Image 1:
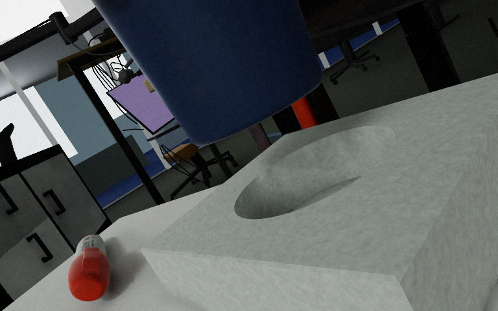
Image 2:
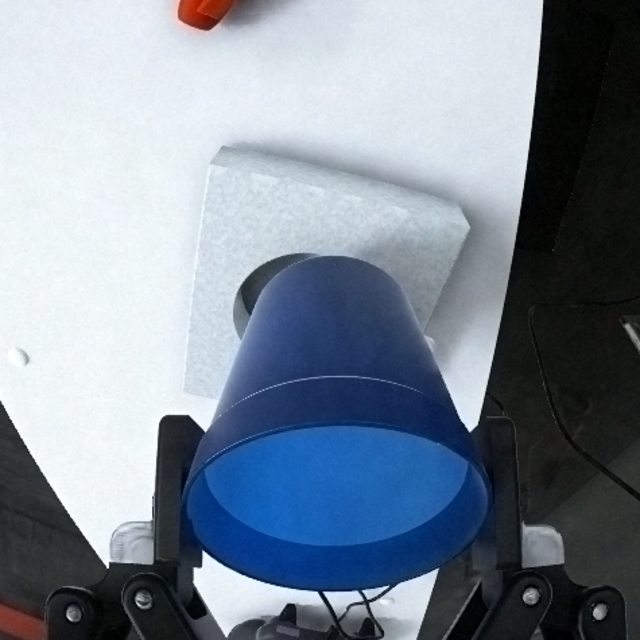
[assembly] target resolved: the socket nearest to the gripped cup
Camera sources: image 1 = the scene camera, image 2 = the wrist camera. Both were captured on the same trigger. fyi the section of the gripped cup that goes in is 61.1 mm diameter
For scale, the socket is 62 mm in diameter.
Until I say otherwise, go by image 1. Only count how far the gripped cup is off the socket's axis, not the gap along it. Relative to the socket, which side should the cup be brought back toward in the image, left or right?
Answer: Right

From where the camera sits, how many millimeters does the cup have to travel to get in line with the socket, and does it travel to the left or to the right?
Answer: 6.9 mm, to the right

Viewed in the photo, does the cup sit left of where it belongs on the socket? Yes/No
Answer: Yes

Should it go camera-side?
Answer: Yes.
